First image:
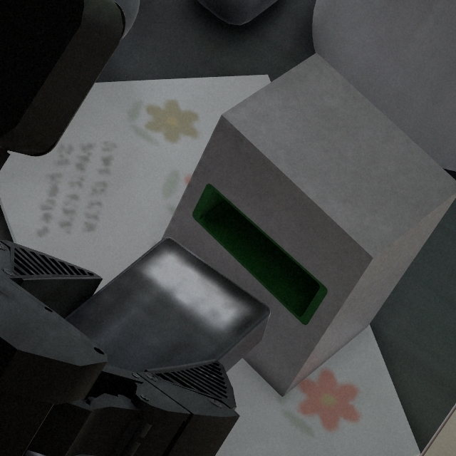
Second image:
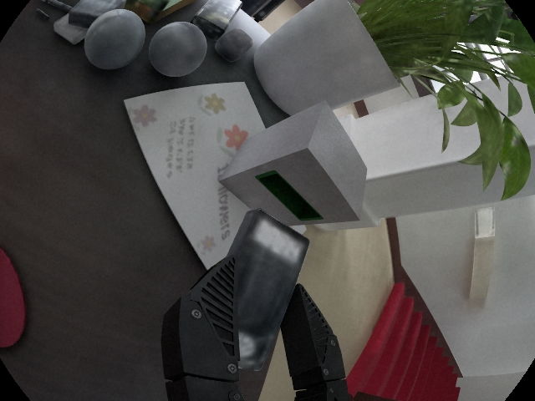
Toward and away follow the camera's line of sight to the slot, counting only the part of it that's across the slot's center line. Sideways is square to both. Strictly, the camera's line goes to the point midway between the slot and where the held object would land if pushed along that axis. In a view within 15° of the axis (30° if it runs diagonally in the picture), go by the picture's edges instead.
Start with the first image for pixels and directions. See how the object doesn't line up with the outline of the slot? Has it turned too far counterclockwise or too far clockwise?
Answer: counterclockwise
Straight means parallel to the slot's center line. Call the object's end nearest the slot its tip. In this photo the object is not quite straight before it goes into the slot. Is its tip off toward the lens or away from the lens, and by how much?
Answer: Toward the lens, 2°
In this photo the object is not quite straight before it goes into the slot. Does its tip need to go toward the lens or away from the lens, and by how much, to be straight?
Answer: Away from the lens, 2°
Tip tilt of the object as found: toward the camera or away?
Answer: As found, the tip is tilted 2° toward the camera.
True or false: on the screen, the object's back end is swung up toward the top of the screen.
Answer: False
